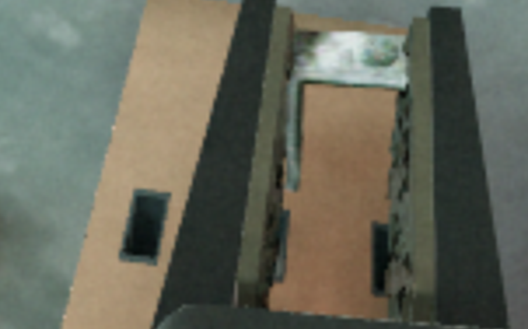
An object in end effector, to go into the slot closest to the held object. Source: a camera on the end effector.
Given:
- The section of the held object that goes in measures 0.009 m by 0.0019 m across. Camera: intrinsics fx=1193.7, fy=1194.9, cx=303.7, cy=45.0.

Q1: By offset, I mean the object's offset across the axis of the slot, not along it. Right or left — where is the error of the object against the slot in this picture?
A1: Right
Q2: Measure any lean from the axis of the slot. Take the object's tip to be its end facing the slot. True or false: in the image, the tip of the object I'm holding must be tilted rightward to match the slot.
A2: False
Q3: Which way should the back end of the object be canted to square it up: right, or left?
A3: It should be canted right.
